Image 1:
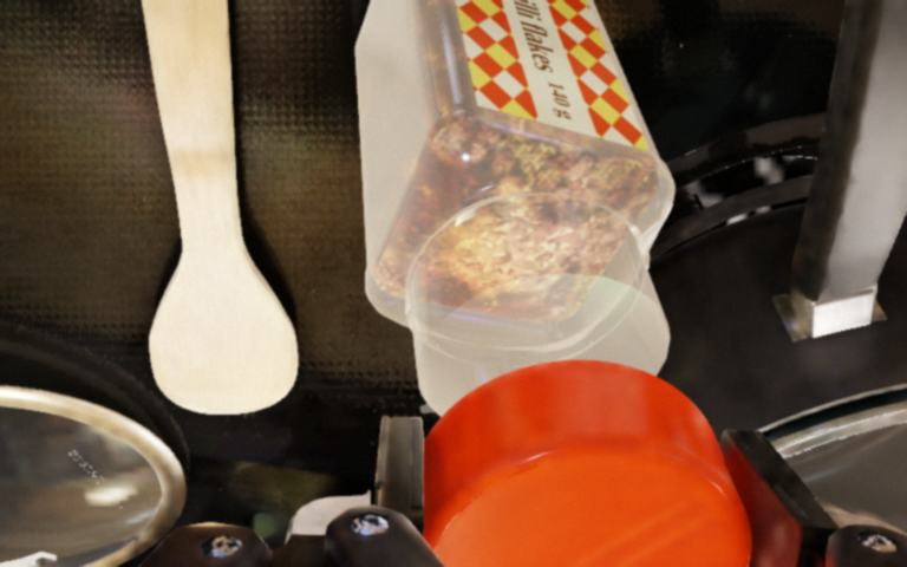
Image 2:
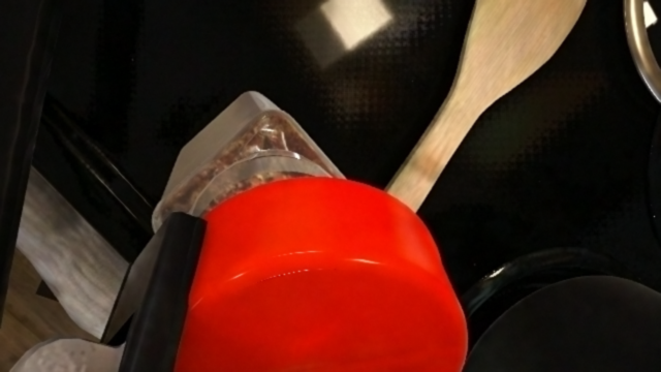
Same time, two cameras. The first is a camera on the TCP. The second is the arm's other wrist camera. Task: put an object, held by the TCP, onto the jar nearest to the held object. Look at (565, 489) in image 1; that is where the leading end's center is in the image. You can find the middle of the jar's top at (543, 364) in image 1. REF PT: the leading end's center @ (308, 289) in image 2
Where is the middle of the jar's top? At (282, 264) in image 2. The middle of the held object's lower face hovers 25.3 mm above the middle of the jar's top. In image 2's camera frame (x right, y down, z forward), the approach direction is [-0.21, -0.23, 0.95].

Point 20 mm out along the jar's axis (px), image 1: (563, 448)
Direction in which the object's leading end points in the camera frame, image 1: [-0.03, -0.46, 0.89]
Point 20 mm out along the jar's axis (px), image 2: (292, 299)
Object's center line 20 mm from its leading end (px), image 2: (318, 367)
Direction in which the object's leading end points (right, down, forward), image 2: [-0.12, -0.53, 0.84]
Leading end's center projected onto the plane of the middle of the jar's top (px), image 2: (292, 247)
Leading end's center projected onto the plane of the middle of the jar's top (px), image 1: (540, 381)
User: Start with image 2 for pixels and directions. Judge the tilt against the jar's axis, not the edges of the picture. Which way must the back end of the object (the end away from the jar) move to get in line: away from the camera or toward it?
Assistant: Toward it
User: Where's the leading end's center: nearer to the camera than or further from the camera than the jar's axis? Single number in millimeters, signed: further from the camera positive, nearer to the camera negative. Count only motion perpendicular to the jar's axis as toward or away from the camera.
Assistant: -3.7
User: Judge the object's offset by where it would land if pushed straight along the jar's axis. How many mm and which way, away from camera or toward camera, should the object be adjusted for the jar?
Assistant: 3.7 mm away from the camera.
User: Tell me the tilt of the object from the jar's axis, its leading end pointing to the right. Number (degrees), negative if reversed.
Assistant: 9
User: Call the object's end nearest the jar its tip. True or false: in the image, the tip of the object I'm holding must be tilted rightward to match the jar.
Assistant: False
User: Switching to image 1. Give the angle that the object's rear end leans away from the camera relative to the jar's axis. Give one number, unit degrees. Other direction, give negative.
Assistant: -19
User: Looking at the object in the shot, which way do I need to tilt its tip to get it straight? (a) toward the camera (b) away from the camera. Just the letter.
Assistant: a
